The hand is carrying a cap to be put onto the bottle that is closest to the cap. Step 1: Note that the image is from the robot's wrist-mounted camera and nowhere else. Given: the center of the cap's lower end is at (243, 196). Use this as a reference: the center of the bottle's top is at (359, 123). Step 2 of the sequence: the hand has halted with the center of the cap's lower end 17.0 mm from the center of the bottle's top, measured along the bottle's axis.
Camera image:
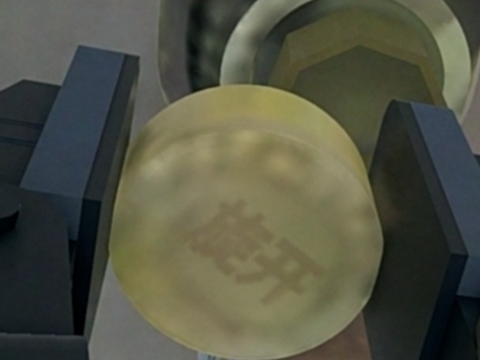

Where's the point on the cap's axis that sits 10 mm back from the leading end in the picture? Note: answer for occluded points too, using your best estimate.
(241, 238)
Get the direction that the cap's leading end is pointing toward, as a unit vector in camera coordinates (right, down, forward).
[-0.05, -0.46, 0.88]
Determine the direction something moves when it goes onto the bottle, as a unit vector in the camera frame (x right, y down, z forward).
[-0.07, -0.49, 0.87]
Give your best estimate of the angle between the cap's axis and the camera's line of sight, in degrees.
28°
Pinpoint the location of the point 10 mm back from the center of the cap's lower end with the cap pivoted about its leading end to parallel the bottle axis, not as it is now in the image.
(243, 240)
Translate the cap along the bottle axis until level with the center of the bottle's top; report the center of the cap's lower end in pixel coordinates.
(242, 132)
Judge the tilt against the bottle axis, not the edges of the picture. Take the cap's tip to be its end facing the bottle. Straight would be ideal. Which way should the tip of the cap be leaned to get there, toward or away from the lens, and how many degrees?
Toward the lens, 2°
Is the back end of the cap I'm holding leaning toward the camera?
Yes.
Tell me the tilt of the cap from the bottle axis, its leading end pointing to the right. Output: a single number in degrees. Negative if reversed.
+1
